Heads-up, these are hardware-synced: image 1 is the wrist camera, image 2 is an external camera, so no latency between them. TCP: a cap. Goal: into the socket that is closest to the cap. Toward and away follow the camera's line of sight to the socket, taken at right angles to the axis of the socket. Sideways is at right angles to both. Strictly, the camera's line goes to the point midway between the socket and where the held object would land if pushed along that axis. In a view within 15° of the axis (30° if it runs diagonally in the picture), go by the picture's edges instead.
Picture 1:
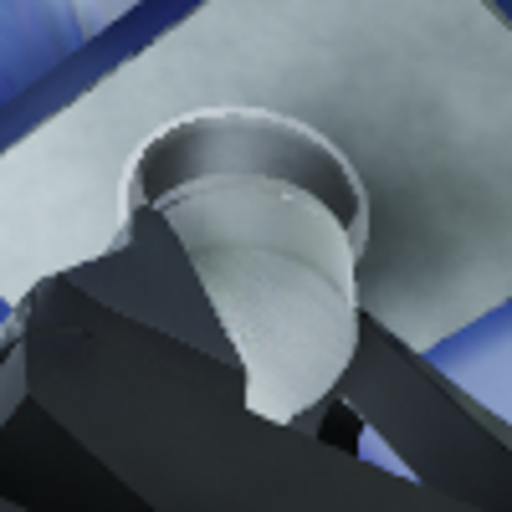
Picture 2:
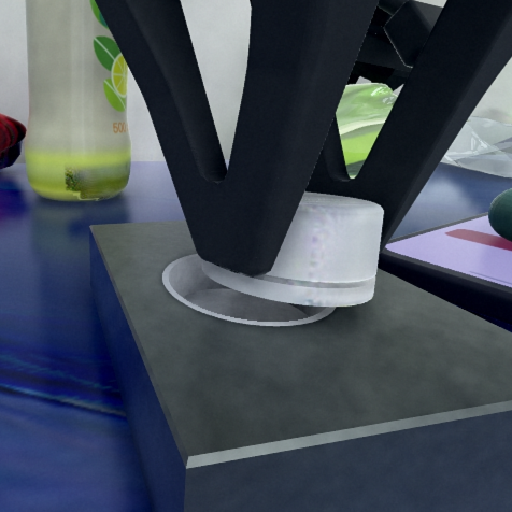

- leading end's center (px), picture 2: (281, 275)
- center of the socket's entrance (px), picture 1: (242, 214)
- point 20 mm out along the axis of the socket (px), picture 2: (252, 187)
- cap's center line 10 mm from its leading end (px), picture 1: (237, 312)
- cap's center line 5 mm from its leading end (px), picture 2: (283, 251)
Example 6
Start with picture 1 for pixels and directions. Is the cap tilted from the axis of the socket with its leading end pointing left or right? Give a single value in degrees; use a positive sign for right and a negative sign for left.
-7
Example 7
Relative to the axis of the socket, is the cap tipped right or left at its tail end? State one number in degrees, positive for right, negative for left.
+7
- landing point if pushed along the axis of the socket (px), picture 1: (240, 256)
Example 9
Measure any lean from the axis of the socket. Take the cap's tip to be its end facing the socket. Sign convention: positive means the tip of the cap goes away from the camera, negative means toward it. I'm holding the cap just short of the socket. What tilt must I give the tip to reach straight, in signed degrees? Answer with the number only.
-2
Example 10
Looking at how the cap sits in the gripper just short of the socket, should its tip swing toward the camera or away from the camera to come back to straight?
Its tip should swing 2° toward the camera.
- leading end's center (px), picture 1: (237, 268)
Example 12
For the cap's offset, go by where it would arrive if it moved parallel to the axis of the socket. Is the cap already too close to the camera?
No
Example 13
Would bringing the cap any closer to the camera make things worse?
No
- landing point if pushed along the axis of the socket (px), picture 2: (279, 289)
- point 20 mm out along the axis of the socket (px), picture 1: (222, 304)
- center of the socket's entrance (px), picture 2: (244, 281)
